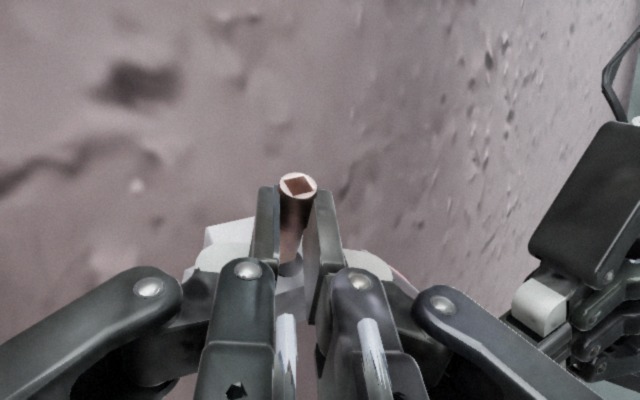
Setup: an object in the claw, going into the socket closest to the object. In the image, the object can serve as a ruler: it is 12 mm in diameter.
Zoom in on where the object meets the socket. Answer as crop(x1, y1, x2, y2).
crop(210, 140, 380, 310)
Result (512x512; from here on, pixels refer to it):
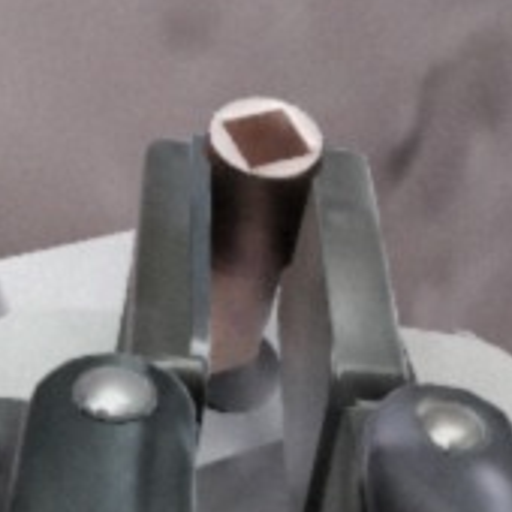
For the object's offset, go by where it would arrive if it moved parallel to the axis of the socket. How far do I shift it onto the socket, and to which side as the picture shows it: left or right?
1.4 mm to the right
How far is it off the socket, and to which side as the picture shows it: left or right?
1.4 mm to the left
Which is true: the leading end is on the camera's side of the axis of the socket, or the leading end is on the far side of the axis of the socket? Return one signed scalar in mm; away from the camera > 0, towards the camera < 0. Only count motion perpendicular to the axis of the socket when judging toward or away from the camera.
-2.8
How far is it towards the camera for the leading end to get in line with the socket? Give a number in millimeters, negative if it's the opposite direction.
-2.8
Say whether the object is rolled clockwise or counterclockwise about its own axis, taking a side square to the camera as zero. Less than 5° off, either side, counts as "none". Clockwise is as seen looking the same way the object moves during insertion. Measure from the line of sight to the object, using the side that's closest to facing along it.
counterclockwise
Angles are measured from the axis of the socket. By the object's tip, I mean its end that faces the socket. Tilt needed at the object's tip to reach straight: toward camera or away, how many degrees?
Away, 3.5°
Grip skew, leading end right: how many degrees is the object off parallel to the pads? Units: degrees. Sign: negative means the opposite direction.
0.1
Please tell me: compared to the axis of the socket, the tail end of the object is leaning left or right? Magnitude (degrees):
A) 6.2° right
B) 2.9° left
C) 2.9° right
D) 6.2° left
D
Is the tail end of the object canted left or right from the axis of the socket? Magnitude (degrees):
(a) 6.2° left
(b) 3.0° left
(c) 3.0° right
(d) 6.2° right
a
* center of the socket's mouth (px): [228, 365]
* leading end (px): [222, 348]
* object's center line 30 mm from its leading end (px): [260, 165]
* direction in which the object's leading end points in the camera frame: [-0.19, 0.70, 0.69]
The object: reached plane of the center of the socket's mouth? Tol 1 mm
no
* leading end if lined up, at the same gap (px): [241, 333]
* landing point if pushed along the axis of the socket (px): [209, 379]
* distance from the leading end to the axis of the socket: 3.2 mm
